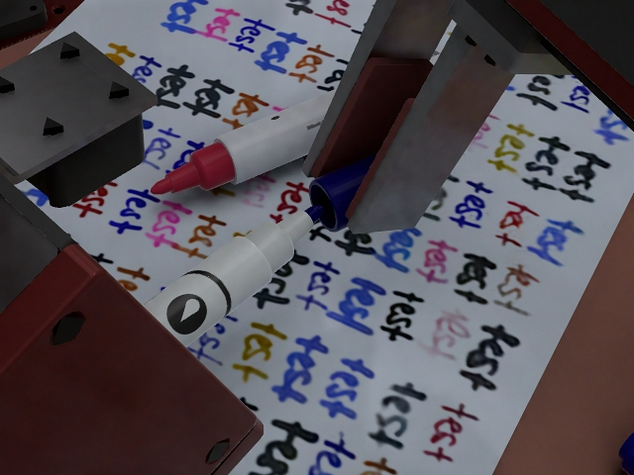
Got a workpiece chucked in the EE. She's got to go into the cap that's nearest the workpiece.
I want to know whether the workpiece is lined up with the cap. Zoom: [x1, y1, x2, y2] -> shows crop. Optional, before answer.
[200, 150, 340, 290]
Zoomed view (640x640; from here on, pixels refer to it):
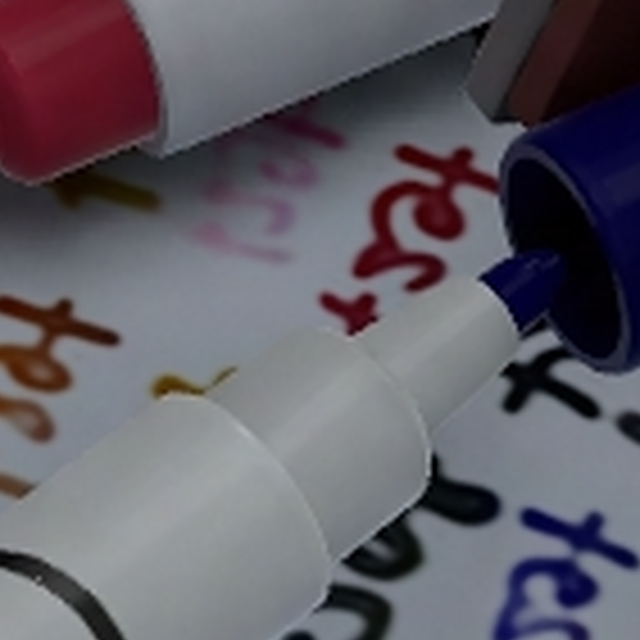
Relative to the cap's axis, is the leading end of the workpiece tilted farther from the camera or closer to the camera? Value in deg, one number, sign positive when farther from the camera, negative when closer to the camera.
+6
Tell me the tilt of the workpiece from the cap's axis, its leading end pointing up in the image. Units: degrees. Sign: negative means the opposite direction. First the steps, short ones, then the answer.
Leading end at (564, 256)
30 mm back along its center line: (206, 527)
If it were straight, that would be at (140, 444)
The difference has a component of 101.5 px down in the image
At about 16.66 px/mm, that's 101.5 / 16.66 = 6.1 mm
Its back end leans asin(6.1 / 30) = 12° that way, so its leading end points up in the image
So: +12
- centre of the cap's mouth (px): (562, 258)
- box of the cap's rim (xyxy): [506, 157, 620, 358]
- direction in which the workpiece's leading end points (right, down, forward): [0.72, -0.55, 0.43]
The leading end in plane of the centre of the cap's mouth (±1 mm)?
yes
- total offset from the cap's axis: 1.2 mm
